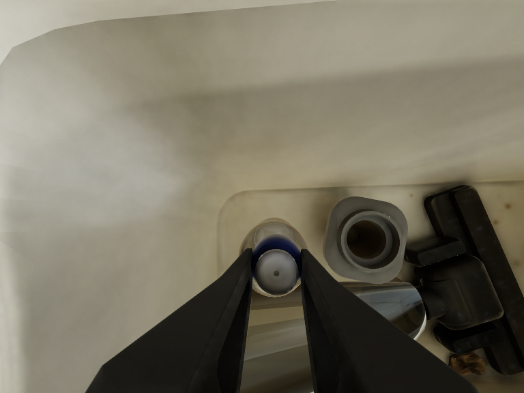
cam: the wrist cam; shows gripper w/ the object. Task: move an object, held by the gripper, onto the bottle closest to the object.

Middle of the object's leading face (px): (276, 257)
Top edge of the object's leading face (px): (276, 233)
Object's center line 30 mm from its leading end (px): (276, 273)
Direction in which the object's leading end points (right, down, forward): [0.07, 0.07, 1.00]
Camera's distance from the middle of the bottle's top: 13.2 cm
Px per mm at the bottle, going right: 1.7
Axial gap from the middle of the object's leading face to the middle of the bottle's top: 5 mm
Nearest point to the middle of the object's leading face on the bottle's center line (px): (273, 279)
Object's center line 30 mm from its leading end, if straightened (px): (276, 272)
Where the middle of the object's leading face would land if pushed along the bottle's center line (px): (276, 256)
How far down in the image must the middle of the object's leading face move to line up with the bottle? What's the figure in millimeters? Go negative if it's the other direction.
12
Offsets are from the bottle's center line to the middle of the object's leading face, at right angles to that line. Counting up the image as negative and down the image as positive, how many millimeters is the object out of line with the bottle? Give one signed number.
-12 mm
